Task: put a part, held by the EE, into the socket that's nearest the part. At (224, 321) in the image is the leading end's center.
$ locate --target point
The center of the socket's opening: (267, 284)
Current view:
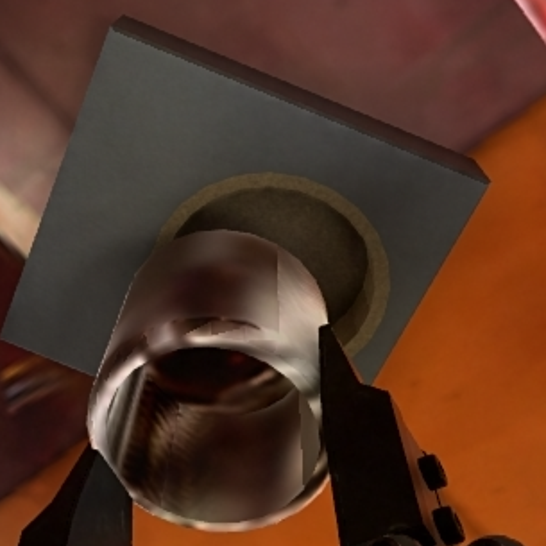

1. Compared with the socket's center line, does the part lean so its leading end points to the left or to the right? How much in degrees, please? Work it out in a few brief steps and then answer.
Leading end at (224, 321)
30 mm back along its center line: (215, 392)
If it were straight, that would be at (217, 391)
The difference has a component of 1.7 px to the left
At about 4.46 px/mm, that's 1.7 / 4.46 = 0.4 mm
Its rear end leans asin(0.4 / 30) = 1° that way, so its leading end points to the right
So: right, 1°
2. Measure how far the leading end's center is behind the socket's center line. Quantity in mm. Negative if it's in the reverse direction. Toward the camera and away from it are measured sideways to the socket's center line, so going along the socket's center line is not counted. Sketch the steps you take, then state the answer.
Leading end at (224, 321), socket at (267, 284)
Gap along the axis ≈ 2.8 mm
Pushed straight in, it lands at (225, 316)
Its miss has a component of 35.1 px away from the viewer
Scale that way ≈ 3.38 px/mm
Offset = 35.1 / 3.38 = 10.4 mm
So: 10.4
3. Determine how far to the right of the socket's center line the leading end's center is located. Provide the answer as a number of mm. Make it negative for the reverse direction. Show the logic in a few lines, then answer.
Leading end at (224, 321), socket at (267, 284)
Gap along the axis ≈ 2.8 mm
Pushed straight in, it lands at (225, 316)
Its miss has a component of 40.2 px to the left
Scale that way ≈ 3.84 px/mm
Offset = 40.2 / 3.84 = 10.5 mm
So: -10.5
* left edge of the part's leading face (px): (124, 313)
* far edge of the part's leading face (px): (220, 406)
